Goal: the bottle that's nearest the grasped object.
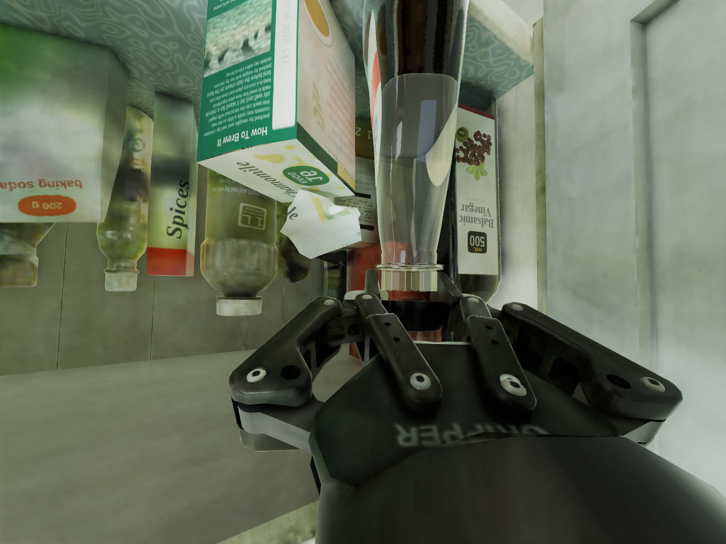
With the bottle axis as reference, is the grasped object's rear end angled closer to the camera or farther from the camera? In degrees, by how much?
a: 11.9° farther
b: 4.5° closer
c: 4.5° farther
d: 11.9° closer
b
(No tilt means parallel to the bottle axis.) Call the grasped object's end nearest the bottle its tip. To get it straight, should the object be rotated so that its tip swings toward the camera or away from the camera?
Toward the camera
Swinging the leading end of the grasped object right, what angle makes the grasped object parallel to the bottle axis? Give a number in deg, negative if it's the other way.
0.1
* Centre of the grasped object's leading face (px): (407, 301)
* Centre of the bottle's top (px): (408, 290)
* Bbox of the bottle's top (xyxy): [381, 289, 436, 291]
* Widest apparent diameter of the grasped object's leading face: 69 px
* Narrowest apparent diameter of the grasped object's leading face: 1 px
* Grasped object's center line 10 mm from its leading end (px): (407, 317)
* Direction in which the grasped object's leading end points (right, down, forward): [0.03, -0.99, 0.12]
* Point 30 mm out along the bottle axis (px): (407, 337)
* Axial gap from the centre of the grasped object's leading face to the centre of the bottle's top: 6 mm
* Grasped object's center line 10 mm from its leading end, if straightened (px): (407, 317)
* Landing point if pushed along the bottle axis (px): (407, 290)
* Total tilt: 4.5°
